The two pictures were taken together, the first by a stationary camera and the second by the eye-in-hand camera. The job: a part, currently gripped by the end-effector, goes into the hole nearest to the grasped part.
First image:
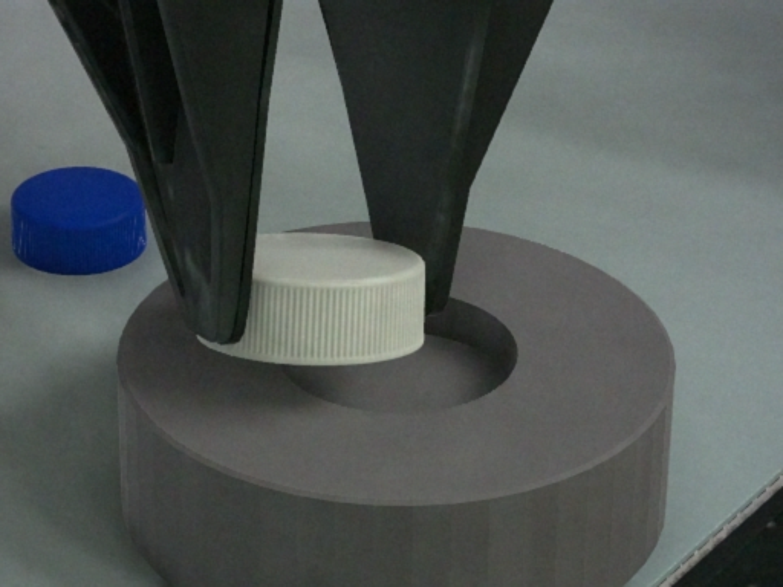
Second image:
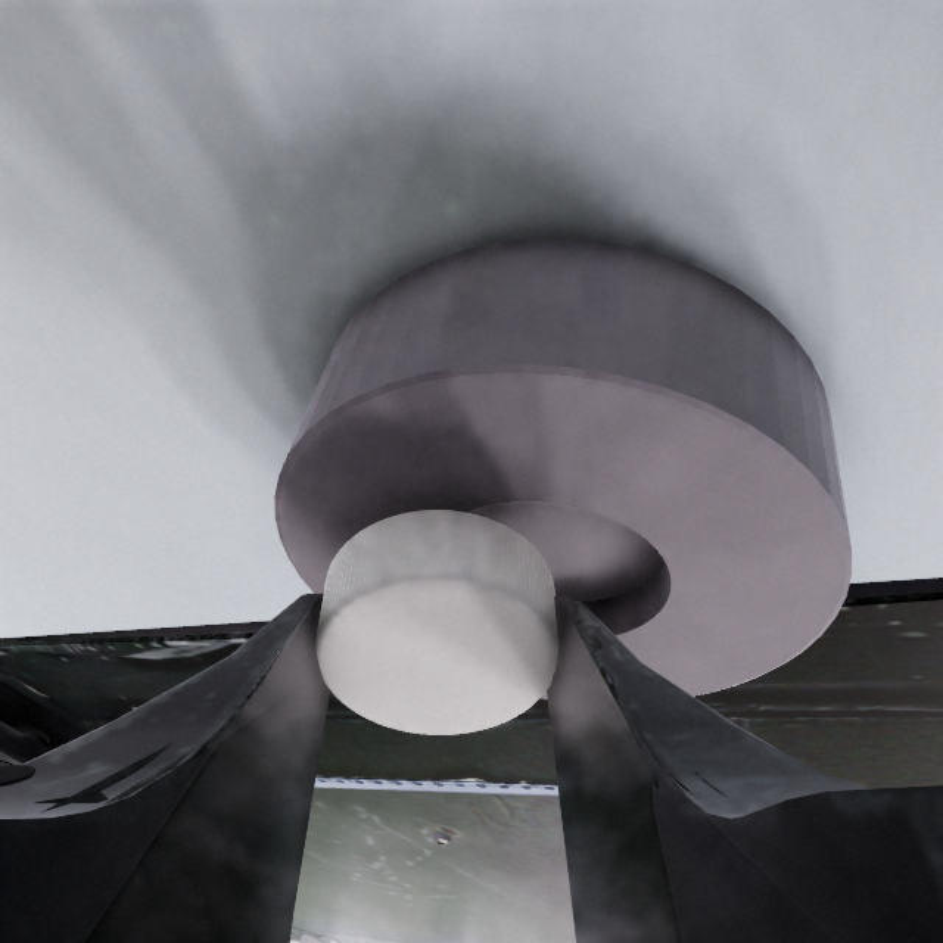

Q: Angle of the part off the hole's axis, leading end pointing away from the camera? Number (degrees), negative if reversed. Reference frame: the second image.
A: +14

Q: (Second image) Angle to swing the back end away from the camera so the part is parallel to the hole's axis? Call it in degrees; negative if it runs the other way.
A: +14

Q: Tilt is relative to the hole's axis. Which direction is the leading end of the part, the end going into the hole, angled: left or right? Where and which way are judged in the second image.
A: left

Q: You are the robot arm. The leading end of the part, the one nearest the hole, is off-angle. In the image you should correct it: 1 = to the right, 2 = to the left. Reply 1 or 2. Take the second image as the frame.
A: 1

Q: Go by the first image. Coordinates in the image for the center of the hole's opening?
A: [396, 349]

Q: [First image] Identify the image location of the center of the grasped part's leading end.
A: [310, 337]

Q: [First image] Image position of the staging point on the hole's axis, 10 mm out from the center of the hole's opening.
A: [397, 304]

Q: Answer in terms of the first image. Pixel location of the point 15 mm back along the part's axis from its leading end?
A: [312, 259]

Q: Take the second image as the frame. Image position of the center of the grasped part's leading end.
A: [440, 597]

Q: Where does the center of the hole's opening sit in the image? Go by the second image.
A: [545, 578]

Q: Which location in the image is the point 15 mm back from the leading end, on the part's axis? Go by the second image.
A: [437, 660]

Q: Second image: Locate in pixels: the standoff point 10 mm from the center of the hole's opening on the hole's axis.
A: [539, 623]

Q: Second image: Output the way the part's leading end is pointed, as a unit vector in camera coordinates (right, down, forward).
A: [0.00, -0.60, 0.80]

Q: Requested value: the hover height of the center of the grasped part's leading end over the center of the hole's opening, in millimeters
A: 8.1 mm

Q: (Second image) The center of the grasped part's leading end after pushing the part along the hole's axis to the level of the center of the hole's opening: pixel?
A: [448, 562]

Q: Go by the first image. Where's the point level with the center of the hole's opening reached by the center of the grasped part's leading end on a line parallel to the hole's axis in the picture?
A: [310, 374]

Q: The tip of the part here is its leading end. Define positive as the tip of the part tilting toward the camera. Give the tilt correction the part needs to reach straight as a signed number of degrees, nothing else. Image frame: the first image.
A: -16

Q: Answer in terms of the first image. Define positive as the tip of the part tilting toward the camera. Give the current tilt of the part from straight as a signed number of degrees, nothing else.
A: 16
